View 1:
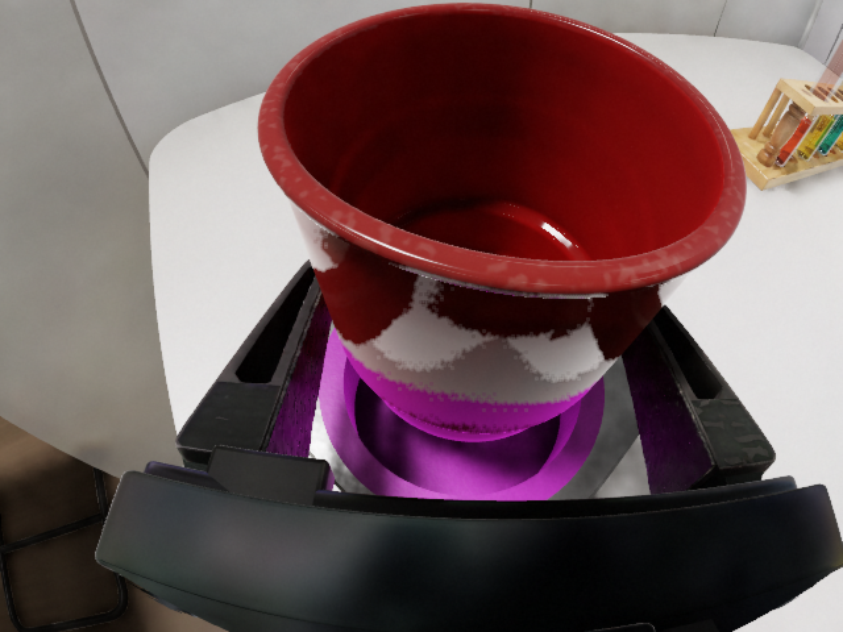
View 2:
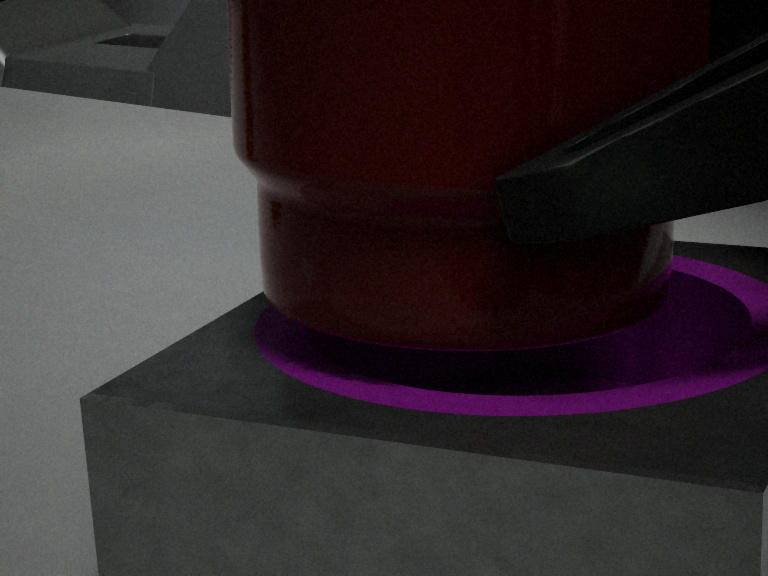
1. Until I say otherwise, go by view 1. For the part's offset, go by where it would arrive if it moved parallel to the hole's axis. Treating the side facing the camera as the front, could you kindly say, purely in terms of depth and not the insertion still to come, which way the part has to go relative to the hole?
Toward the front
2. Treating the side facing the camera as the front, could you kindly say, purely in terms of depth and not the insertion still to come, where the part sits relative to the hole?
Behind it
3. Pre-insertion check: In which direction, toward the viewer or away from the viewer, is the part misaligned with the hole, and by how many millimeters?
Away from the viewer, 10 mm
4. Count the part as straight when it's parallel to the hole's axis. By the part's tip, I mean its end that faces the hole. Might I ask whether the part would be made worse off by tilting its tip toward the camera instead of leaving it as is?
No
